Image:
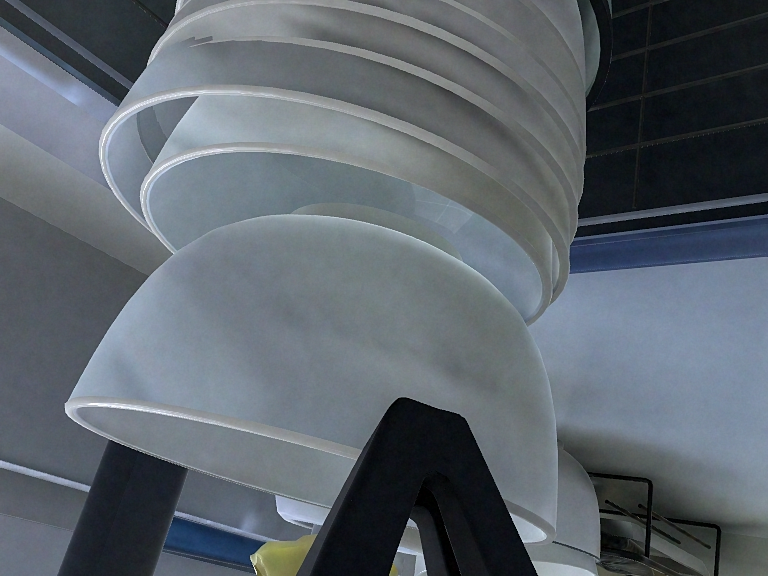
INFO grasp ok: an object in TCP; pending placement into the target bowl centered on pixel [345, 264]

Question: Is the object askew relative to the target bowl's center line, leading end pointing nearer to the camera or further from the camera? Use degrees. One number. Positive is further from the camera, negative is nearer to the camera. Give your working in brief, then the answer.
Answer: If it were straight, the object would be seen about 66° from end-on
It's seen about 66° from end-on
Its back end leans 66 - 66 = 0°
Final answer: 0
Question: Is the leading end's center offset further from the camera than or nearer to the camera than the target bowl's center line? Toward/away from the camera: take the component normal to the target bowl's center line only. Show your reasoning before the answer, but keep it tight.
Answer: Leading end at (373, 251), target bowl at (345, 264)
Gap along the axis ≈ 1.5 mm
Pushed straight in, it lands at (374, 246)
Its miss has a component of 25.9 px nearer to the camera
Scale that way ≈ 1.42 px/mm
Offset = 25.9 / 1.42 = 18.2 mm
Final answer: nearer
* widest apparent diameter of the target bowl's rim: 403 px
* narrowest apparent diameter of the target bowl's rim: 157 px
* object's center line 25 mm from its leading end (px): (349, 337)
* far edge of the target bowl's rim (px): (331, 323)
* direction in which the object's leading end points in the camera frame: [0.24, -0.90, 0.37]
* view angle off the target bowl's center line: 68°
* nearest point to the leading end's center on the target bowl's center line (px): (343, 269)
